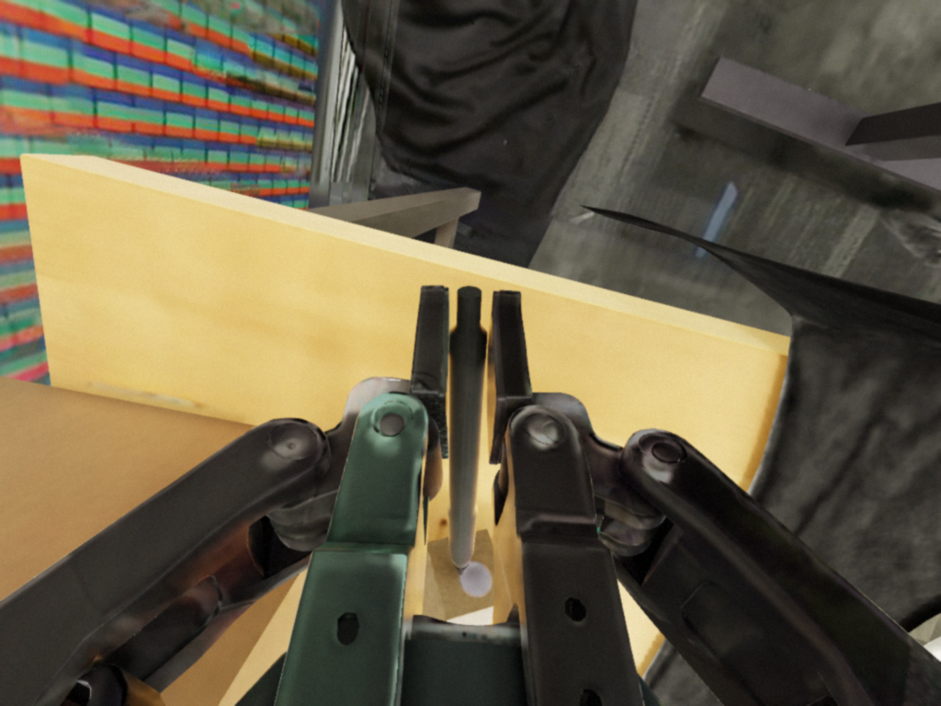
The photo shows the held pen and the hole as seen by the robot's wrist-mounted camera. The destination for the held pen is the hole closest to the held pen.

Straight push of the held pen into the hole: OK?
No. Swing the held pen's back end 16° right and 5° down in the image, pivoting on its leading end. Shift the held pen 7.7 mm right. Then guide it straight in.

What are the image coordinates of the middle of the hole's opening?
(475, 578)

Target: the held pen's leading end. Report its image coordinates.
(460, 572)

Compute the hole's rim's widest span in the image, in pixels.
34 px

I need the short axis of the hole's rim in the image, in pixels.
29 px

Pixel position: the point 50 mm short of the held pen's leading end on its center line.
(463, 505)

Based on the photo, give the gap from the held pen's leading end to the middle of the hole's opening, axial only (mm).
3.1 mm

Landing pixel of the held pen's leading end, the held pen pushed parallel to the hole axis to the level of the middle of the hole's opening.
(458, 575)
